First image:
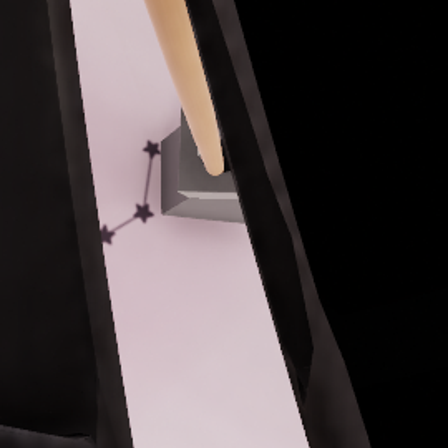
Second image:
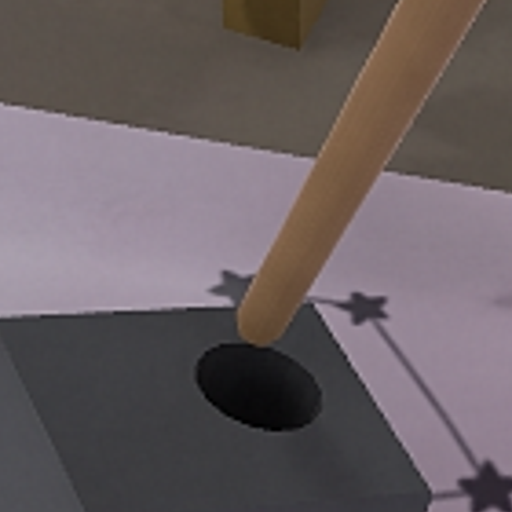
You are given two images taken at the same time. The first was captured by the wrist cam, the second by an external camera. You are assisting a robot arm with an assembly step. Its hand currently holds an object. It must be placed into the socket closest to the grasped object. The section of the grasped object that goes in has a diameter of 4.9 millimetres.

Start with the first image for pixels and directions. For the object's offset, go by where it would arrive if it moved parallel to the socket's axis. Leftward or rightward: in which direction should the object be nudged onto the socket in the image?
Rightward

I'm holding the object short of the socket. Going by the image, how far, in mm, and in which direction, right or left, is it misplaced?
1.1 mm, left

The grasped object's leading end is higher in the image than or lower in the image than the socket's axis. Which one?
lower

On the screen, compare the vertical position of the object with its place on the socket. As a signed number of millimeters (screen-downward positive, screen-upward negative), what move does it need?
-4.2 mm

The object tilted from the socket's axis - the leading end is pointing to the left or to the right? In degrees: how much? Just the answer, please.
right, 1 degree

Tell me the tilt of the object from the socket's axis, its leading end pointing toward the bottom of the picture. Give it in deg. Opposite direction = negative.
+10
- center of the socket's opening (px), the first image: (220, 150)
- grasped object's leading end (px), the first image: (215, 168)
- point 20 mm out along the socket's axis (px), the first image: (217, 143)
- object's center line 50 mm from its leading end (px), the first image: (197, 106)
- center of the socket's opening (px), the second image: (259, 386)
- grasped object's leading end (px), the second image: (254, 332)
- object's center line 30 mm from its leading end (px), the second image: (408, 60)
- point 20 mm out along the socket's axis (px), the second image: (334, 182)
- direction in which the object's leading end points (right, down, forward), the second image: [-0.32, 0.66, 0.68]
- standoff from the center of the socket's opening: 1.8 mm
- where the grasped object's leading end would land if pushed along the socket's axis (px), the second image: (248, 349)
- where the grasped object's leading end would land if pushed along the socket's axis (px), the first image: (215, 168)
